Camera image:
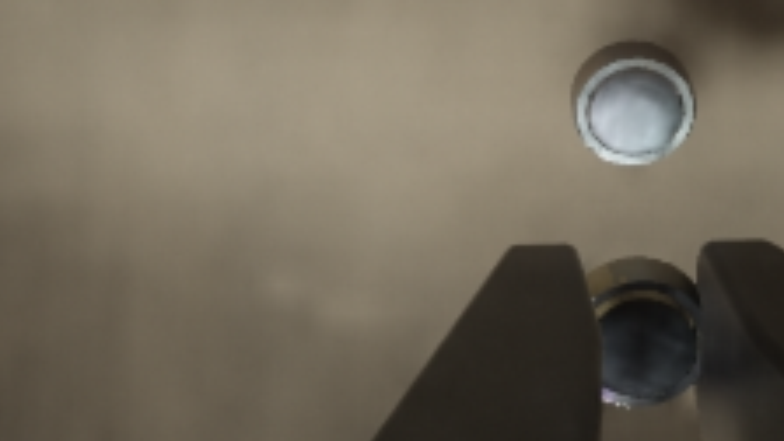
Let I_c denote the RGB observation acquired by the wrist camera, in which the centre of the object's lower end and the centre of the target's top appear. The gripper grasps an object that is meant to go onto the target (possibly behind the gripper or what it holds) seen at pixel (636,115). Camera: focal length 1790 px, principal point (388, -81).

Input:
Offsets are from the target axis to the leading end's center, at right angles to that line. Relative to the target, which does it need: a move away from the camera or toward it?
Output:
toward

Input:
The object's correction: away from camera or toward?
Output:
Toward the camera.

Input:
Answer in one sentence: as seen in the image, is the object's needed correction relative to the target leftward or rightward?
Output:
Its needed correction is rightward.
